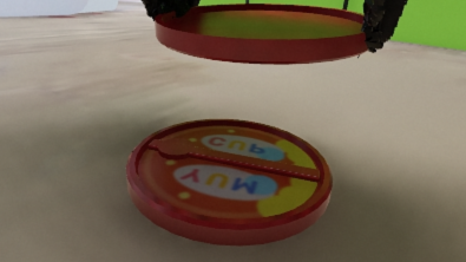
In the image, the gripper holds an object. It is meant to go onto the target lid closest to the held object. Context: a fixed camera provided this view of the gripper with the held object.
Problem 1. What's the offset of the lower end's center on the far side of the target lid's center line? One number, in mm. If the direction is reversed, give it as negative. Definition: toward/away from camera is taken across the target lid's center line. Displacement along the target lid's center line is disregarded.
8
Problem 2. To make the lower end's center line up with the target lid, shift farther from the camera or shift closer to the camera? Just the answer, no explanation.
closer
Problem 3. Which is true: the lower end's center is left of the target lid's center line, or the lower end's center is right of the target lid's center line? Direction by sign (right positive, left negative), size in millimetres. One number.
6
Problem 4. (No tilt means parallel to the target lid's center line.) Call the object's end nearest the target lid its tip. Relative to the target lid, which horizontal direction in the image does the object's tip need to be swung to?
Left
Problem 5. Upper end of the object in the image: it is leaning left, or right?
left
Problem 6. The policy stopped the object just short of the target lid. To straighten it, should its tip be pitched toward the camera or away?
Its tip should be pitched toward the camera.
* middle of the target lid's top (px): (229,156)
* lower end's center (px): (262,34)
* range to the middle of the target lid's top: 7.9 cm
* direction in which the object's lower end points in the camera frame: [0.00, 0.90, 0.43]
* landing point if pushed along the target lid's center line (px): (252,143)
